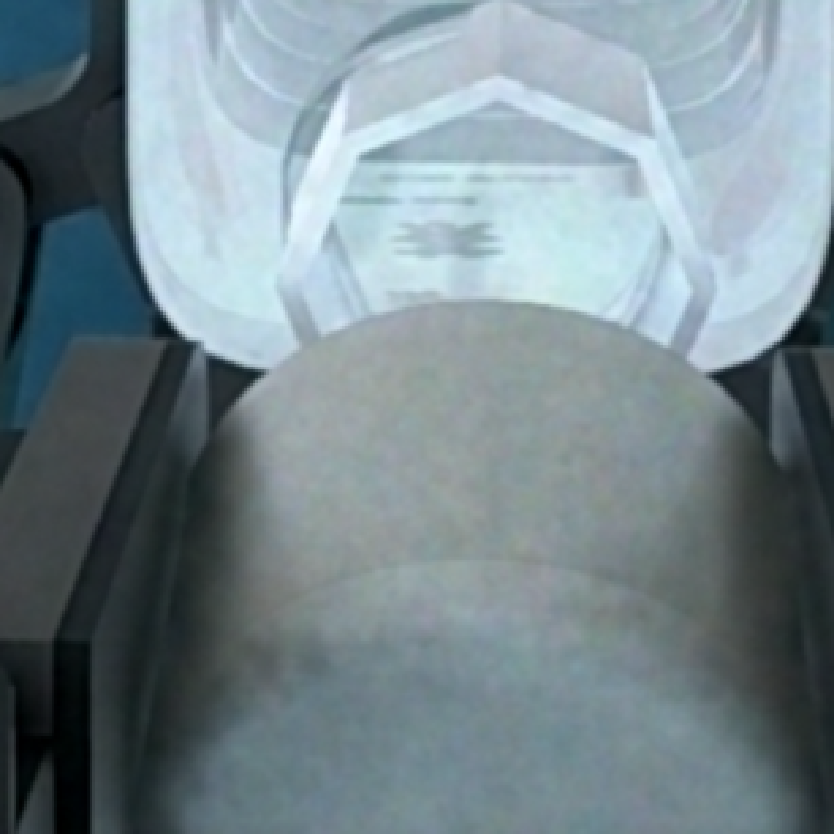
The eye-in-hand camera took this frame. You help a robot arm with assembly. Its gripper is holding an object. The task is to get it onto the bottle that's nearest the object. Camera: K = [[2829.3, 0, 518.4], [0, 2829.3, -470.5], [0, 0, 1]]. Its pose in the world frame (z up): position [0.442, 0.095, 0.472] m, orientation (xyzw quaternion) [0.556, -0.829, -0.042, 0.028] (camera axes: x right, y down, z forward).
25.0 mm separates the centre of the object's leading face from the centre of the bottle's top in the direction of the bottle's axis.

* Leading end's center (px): (487, 564)
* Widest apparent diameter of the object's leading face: 628 px
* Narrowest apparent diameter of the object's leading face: 515 px
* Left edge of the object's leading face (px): (174, 556)
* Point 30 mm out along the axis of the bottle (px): (490, 515)
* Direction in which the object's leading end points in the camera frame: [0.01, -0.33, 0.94]
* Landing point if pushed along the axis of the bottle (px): (492, 371)
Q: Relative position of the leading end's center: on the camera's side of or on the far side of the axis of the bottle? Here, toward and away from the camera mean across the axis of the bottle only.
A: Far side
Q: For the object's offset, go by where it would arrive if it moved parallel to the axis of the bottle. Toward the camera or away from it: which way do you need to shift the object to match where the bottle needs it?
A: Toward
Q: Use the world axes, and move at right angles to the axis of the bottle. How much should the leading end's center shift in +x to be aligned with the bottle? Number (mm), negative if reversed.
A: +4.5
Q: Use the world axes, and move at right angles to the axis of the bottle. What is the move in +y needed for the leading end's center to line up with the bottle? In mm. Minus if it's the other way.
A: -2.1
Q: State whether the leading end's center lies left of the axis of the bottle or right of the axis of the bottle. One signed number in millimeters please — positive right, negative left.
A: -0.1
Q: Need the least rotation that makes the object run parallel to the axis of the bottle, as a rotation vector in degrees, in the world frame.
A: [6, 12, 0]
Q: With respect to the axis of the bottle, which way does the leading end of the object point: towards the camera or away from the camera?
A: Towards
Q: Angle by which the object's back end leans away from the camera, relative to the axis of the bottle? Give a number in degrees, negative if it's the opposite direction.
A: +13
